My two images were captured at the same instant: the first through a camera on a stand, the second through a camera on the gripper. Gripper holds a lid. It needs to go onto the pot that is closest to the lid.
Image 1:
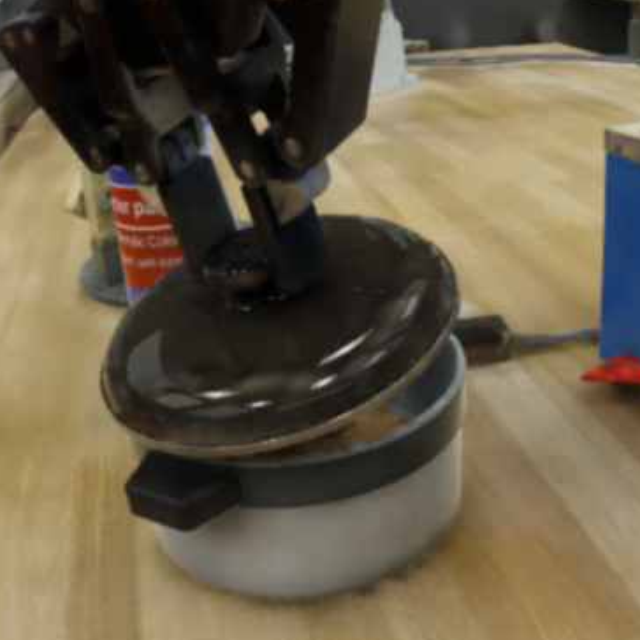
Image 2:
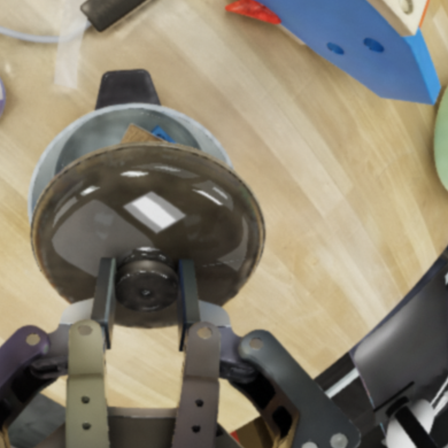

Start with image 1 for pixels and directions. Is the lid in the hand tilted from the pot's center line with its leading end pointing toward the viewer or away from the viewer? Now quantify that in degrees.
7.0° away

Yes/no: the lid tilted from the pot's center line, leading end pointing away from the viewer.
yes

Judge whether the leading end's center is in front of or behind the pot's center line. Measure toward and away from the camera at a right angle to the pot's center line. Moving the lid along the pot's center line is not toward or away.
in front

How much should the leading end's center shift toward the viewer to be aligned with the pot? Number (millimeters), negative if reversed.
-14

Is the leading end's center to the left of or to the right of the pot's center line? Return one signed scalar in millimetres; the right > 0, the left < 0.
-3

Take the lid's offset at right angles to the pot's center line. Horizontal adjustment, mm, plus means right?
3 mm

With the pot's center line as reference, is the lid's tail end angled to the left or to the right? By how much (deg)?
11.5° left

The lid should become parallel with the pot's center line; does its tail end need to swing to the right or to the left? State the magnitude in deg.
11.5° right
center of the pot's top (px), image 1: [289, 364]
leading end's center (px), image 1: [277, 329]
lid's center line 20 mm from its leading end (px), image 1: [258, 279]
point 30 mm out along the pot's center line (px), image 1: [281, 286]
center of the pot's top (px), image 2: [134, 213]
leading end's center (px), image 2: [148, 249]
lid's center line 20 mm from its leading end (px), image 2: [147, 276]
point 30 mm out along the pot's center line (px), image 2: [137, 236]
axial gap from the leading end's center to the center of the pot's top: 20 mm
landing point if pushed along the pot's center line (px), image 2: [145, 232]
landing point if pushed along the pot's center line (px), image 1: [283, 383]
